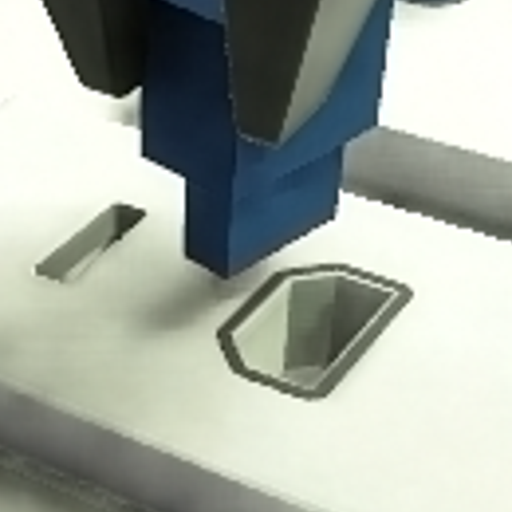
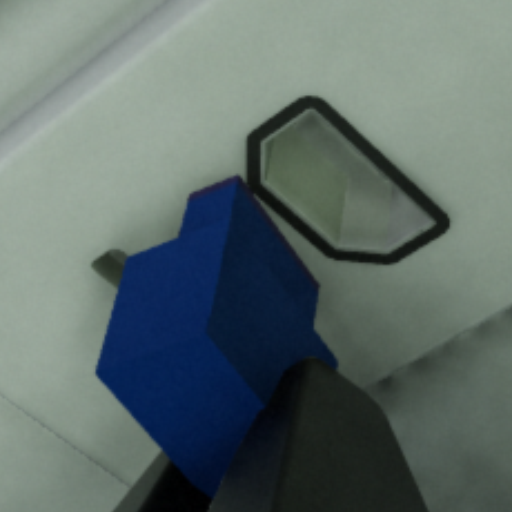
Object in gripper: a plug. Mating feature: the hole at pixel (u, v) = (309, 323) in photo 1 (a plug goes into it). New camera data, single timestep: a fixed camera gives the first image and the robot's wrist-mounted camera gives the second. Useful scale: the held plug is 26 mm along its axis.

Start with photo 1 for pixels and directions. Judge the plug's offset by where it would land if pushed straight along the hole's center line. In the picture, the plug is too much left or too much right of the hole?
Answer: Too much left
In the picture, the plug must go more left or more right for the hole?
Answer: More right
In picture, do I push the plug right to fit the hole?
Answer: Yes
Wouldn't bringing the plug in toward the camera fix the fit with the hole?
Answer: Yes
